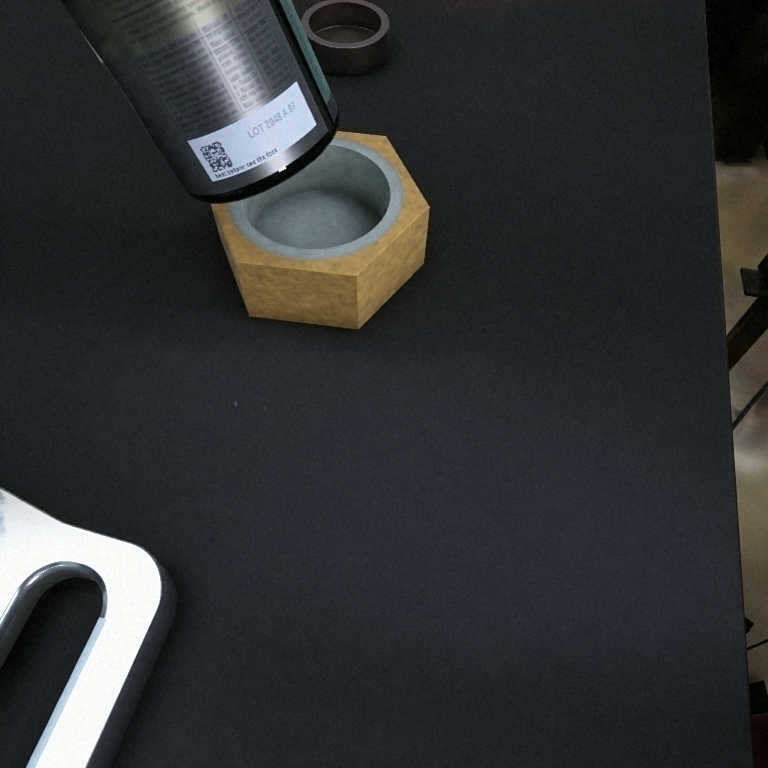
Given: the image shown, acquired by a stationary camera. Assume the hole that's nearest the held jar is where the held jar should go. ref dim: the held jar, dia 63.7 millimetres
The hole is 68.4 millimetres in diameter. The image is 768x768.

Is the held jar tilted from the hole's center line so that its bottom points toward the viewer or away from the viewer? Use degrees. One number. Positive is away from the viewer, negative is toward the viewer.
-17

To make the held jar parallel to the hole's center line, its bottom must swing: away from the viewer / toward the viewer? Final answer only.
Away

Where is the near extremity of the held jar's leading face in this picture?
[260, 197]

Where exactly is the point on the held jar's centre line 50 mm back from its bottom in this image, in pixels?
[192, 21]

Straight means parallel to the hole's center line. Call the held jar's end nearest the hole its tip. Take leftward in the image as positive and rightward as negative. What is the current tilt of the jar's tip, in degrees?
-20°

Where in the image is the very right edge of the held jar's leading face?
[339, 124]

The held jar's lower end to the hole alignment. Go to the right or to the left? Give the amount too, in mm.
Right, 18 mm

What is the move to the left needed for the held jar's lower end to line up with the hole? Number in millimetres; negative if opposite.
-18

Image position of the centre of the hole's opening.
[315, 193]

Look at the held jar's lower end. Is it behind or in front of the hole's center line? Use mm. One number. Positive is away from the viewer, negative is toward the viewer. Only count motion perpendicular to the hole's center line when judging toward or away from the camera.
-28

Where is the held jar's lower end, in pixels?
[266, 158]

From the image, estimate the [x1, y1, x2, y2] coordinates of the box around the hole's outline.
[240, 144, 390, 248]

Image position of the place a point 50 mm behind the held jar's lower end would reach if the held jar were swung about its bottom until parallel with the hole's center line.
[244, 26]

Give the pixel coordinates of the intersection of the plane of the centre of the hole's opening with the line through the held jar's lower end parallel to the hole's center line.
[280, 243]

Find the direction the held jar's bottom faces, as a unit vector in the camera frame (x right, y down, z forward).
[0.36, 0.66, 0.66]
